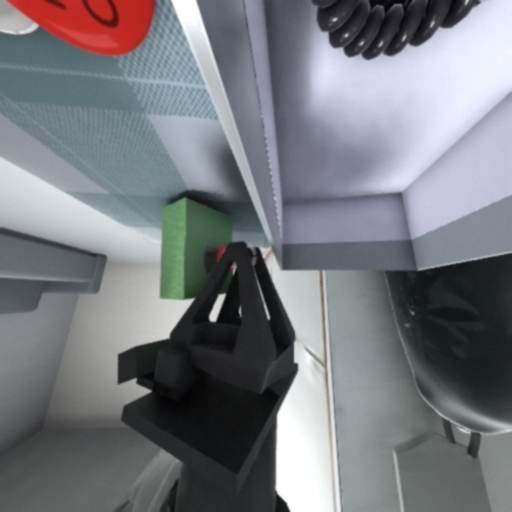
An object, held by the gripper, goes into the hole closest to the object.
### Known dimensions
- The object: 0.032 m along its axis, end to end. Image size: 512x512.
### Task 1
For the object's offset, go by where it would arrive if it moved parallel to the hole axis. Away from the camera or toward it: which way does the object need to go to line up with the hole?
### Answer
away
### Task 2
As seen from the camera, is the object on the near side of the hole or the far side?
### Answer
near
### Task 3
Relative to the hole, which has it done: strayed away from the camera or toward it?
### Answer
toward
